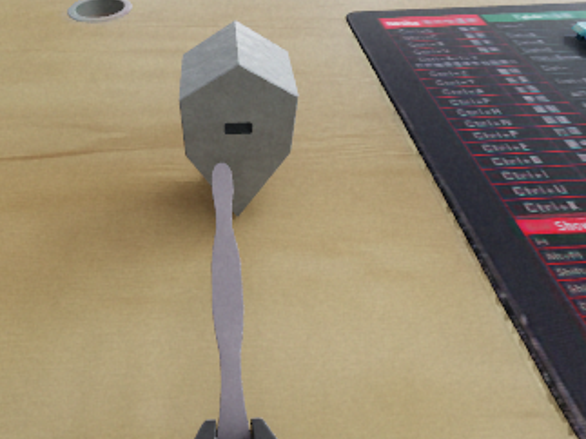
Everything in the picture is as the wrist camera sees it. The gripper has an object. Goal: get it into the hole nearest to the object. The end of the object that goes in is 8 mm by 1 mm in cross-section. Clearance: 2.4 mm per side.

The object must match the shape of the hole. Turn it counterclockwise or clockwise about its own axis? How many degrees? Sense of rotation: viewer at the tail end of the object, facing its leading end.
Unclear from this view: somewhere between 6 degrees clockwise and 21 degrees counterclockwise. I'd look again from closer, or from another side.

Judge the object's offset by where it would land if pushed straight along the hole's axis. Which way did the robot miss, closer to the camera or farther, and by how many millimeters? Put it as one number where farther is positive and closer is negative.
-4 mm

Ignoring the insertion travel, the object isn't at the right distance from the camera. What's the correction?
Move it farther from the camera.

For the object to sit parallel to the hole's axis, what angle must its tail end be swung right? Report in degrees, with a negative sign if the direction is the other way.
-1

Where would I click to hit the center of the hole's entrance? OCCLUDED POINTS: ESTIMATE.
(238, 128)

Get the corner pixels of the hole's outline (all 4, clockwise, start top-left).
(223, 123), (253, 122), (252, 133), (224, 134)

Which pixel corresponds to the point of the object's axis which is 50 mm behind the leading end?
(225, 265)

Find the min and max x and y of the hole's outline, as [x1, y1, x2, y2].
[223, 122, 253, 134]

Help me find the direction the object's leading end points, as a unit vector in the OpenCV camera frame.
[-0.04, -0.80, 0.60]

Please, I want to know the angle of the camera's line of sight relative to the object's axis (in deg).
39 degrees

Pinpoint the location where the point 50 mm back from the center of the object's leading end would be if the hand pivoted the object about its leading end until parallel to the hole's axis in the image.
(224, 264)

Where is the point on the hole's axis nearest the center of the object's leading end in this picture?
(241, 170)

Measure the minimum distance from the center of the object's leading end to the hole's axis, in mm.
9 mm
